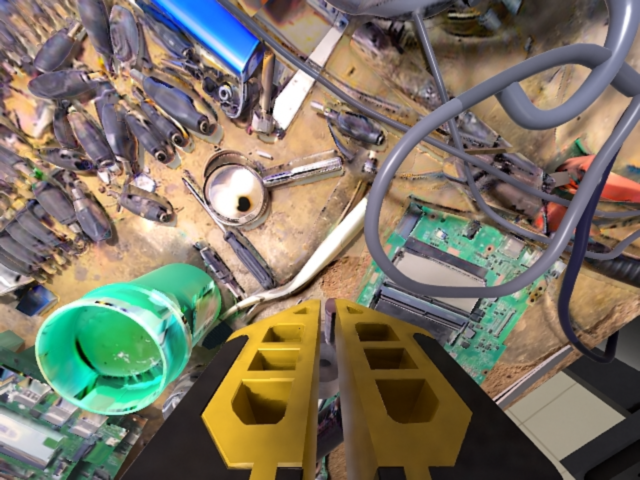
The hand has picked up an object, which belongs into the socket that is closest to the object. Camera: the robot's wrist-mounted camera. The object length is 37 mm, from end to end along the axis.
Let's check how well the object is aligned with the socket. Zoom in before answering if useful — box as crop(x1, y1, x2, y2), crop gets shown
crop(280, 300, 380, 400)
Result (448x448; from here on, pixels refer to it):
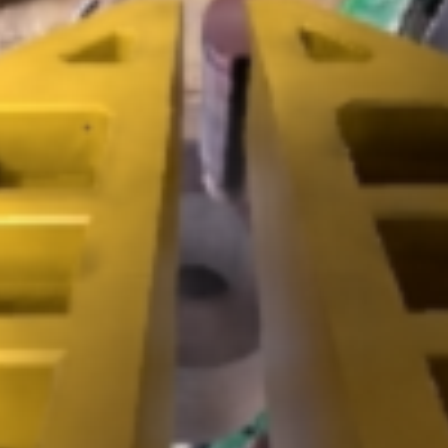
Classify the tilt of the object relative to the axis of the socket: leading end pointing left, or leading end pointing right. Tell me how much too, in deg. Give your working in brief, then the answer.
Leading end at [230, 199]
30 mm back along its center line: [237, 61]
If it were straight, that would be at [244, 60]
The difference has a component of 7.1 px left
At about 10.79 px/mm, that's 7.1 / 10.79 = 0.7 mm
Its back end leans asin(0.7 / 30) = 1° that way, so its leading end points right
Final answer: 1 deg right
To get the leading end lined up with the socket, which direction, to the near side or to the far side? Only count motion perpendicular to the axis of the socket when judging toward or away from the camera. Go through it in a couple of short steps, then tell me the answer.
Leading end at [230, 199], socket at [196, 244]
Gap along the axis ≈ 6.8 mm
Pushed straight in, it lands at [227, 224]
Its miss has a component of 23.5 px to the far side
Scale that way ≈ 8.89 px/mm
Offset = 23.5 / 8.89 = 2.6 mm
Final answer: Near side
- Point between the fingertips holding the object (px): [212, 39]
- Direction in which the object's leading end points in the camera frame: [0.01, 0.74, 0.67]
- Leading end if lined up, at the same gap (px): [198, 220]
